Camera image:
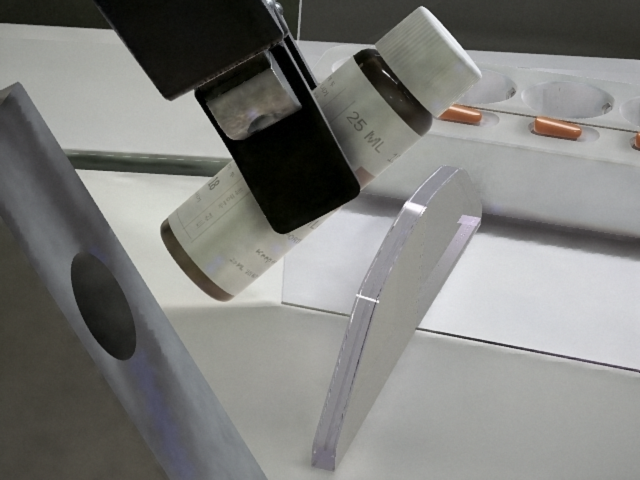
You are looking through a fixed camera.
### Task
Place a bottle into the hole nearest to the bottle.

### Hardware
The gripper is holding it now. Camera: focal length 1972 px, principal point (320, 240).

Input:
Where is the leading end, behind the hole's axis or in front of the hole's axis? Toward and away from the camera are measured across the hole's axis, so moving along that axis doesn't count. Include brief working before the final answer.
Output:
Leading end at (191, 265), hole at (104, 305)
Gap along the axis ≈ 21.0 mm
Pushed straight in, it lands at (113, 301)
Its miss has a component of 10.9 px away from the viewer
Scale that way ≈ 1.76 px/mm
Offset = 10.9 / 1.76 = 6.2 mm
Final answer: behind
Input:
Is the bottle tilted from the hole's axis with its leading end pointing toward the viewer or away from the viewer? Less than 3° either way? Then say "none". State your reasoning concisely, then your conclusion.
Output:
If it were straight, the bottle would be seen about 69° from end-on
It's seen about 77° from end-on
Its rear end leans 77 - 69 = 8° away from the viewer, so its leading end points toward the viewer
Final answer: toward
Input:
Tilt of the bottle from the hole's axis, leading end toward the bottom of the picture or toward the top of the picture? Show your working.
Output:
Leading end at (191, 265)
50 mm back along its center line: (357, 122)
If it were straight, that would be at (385, 176)
The difference has a component of 61.6 px toward the top of the picture
At about 4.53 px/mm, that's 61.6 / 4.53 = 13.6 mm
Its rear end leans asin(13.6 / 50) = 16° that way, so its leading end points toward the bottom of the picture
Final answer: down
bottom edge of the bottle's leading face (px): (224, 305)
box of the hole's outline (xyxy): [70, 252, 136, 360]
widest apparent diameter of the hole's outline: 118 px
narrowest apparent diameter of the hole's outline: 48 px
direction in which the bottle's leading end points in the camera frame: [-0.75, 0.64, 0.18]
